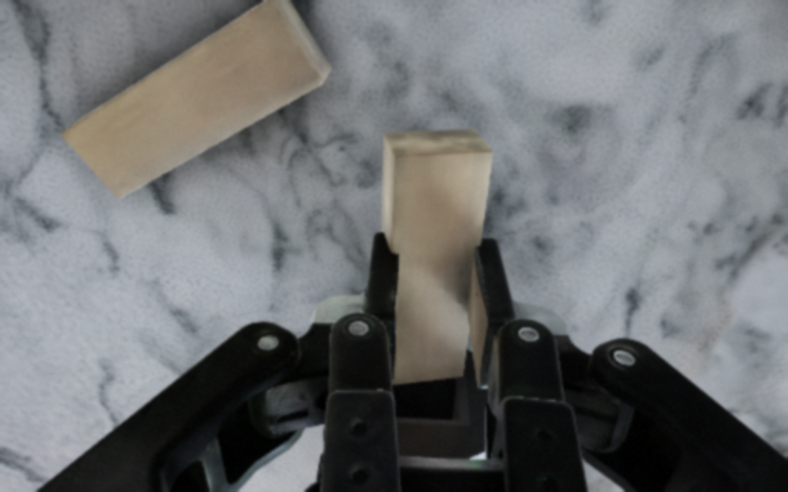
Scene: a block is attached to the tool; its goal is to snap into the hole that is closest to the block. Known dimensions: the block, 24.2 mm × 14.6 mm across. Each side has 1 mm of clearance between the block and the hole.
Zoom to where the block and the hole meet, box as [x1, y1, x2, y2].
[230, 50, 660, 480]
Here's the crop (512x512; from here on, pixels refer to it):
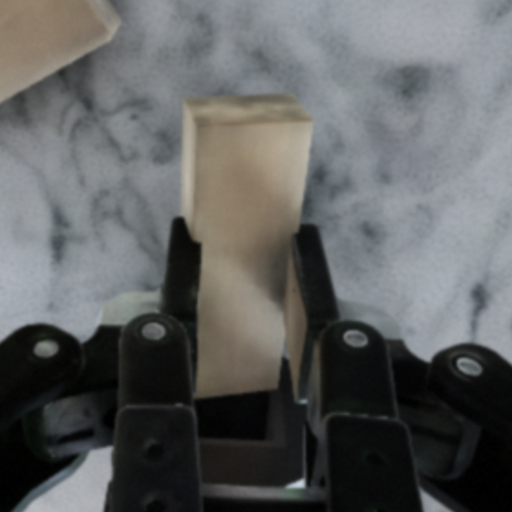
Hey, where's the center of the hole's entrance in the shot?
[220, 413]
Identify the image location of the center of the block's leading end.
[226, 375]
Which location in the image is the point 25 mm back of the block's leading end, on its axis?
[232, 299]
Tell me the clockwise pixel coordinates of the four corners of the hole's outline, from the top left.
[170, 386], [270, 391], [273, 441], [166, 436]
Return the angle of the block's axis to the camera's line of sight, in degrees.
46
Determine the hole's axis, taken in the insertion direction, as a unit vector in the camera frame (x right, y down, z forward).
[-0.03, 0.84, 0.54]
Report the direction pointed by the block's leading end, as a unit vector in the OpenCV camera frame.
[-0.03, 0.84, 0.54]
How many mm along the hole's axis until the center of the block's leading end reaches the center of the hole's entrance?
3 mm
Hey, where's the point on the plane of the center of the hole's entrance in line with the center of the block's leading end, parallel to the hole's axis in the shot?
[225, 383]
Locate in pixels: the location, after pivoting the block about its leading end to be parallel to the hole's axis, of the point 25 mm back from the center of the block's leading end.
[231, 299]
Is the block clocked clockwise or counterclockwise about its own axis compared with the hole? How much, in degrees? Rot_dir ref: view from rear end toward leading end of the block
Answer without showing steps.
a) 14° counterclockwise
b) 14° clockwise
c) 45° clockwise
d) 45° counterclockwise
a
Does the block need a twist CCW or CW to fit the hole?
It needs a 14° twist CW.
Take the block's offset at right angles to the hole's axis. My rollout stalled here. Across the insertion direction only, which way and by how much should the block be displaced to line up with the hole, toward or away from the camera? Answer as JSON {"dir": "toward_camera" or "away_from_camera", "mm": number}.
{"dir": "toward_camera", "mm": 11}
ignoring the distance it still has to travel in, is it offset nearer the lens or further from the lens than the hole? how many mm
further from the lens, 11 mm
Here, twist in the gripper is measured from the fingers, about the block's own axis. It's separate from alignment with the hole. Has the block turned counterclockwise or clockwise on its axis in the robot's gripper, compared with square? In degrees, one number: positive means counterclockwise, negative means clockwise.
+13
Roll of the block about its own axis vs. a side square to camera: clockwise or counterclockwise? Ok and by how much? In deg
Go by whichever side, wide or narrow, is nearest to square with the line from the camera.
17° counterclockwise
